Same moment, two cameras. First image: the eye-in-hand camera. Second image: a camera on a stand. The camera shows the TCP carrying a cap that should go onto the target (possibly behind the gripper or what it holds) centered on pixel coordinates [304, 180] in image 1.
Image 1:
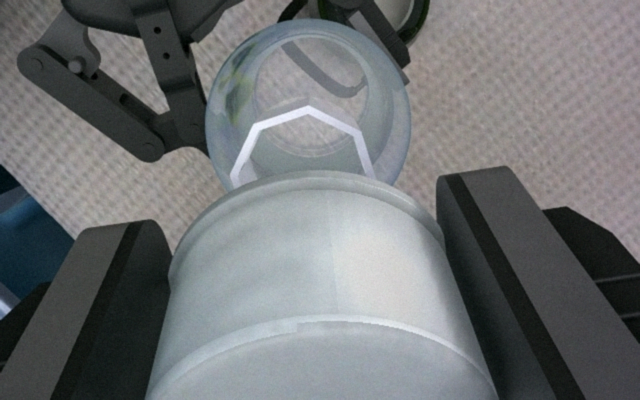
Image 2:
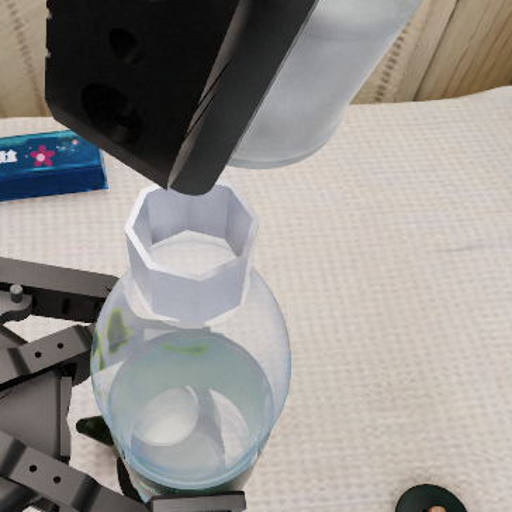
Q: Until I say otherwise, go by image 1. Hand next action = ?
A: Tilt the cap's back end 2.2° left and 17.2° up in the image, pivoting on its leading end. Move the cap 1.8 mm left and 5.3 mm up in the image. Then push it straight on.
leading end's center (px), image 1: (313, 291)
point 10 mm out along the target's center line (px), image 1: (302, 194)
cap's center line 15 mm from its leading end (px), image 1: (319, 396)
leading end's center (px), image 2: (231, 63)
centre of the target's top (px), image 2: (192, 223)
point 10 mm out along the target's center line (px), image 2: (192, 188)
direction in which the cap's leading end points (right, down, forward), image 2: [-0.28, 0.30, 0.91]
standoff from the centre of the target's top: 36.4 mm
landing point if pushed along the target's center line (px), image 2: (219, 229)
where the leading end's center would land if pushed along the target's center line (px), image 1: (313, 208)
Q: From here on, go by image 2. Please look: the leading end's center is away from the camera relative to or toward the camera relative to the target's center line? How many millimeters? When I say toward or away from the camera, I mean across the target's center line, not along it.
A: toward, 1.4 mm
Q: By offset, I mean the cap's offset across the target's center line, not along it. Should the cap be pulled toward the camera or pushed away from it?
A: pushed
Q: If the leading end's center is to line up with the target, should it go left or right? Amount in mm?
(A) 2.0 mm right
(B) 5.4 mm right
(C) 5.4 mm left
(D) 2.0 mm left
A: C
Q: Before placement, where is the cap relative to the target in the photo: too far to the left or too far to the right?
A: It's too far to the right.
